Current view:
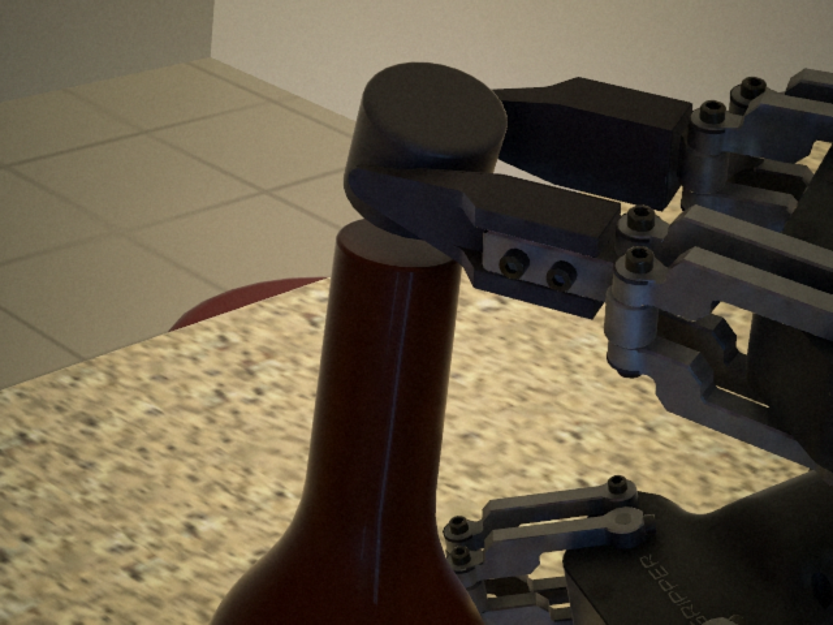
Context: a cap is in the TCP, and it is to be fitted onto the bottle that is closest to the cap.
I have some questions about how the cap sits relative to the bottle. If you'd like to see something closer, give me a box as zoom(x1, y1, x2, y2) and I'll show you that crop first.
zoom(240, 20, 550, 330)
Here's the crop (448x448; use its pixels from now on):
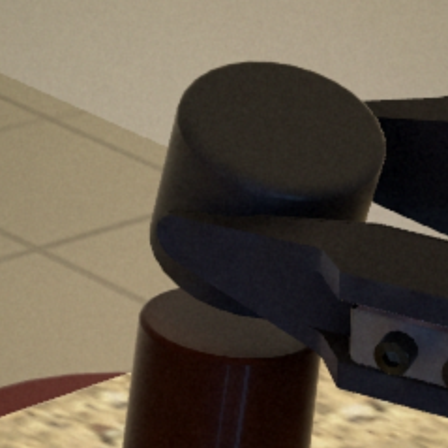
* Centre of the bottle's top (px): (231, 320)
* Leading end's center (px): (250, 248)
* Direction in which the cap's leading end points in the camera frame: [-0.20, 0.70, 0.68]
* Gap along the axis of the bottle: 1.0 cm
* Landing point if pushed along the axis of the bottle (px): (242, 311)
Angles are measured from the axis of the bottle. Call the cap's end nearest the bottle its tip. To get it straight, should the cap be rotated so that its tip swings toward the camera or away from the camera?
Toward the camera
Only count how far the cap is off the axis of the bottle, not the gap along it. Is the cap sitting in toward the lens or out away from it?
out
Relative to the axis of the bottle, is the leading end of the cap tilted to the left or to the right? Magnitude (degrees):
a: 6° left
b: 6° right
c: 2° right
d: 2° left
a
